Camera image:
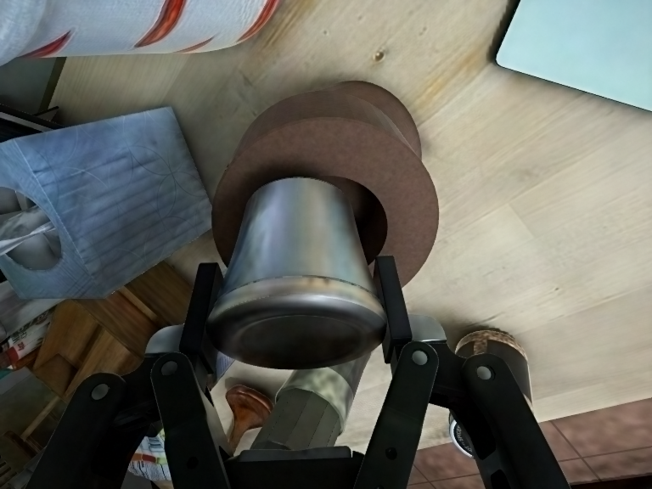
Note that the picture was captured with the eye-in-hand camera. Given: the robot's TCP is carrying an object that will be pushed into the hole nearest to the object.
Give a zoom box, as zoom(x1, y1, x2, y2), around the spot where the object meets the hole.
zoom(100, 40, 470, 410)
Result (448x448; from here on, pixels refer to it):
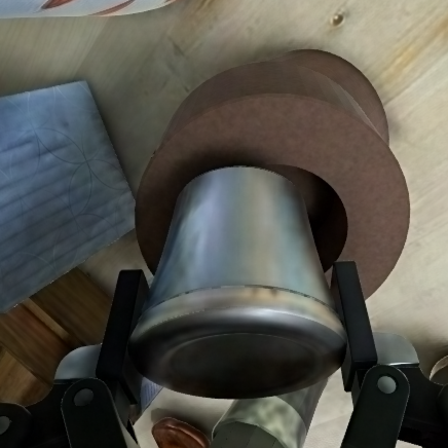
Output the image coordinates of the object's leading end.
(241, 212)
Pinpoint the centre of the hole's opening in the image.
(273, 233)
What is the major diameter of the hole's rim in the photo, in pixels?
149 px
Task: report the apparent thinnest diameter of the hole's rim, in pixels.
127 px
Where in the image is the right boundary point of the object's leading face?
(305, 211)
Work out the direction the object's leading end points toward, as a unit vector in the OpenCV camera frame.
[-0.04, -0.80, 0.60]
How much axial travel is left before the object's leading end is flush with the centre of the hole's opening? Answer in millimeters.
12.2 mm
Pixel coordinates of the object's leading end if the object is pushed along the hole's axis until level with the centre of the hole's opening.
(241, 198)
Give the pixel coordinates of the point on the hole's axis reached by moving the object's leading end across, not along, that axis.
(274, 249)
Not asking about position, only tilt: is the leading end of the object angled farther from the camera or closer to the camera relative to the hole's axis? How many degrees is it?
closer, 21 degrees
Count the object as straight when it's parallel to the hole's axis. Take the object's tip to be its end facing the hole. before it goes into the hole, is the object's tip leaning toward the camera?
yes
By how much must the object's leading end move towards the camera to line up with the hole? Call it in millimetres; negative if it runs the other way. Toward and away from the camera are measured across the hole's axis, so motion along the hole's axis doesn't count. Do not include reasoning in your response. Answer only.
-16.7
